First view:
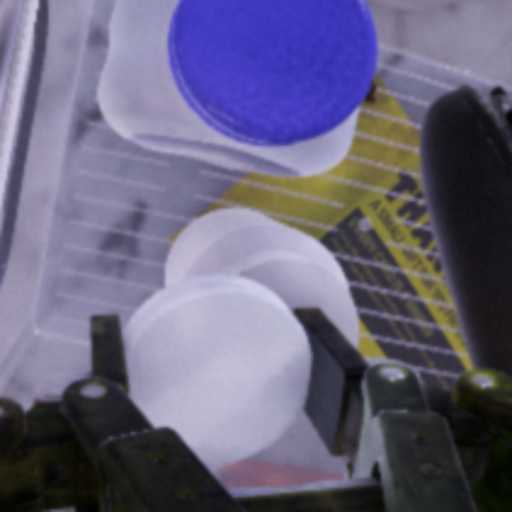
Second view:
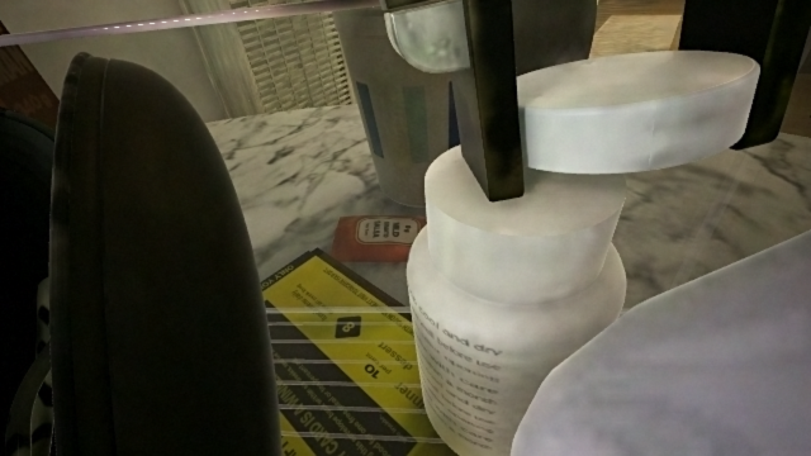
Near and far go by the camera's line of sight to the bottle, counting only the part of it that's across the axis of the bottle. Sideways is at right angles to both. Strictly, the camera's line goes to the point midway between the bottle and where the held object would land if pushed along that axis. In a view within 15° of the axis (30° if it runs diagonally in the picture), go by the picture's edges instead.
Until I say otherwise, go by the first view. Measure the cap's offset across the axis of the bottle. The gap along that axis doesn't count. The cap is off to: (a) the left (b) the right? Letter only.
a

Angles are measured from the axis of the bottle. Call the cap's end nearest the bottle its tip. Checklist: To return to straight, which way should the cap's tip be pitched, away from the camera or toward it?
The tip should be pitched 10° away from the camera.

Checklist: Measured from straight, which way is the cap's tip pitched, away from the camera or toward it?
The tip is pitched 10° toward the camera.
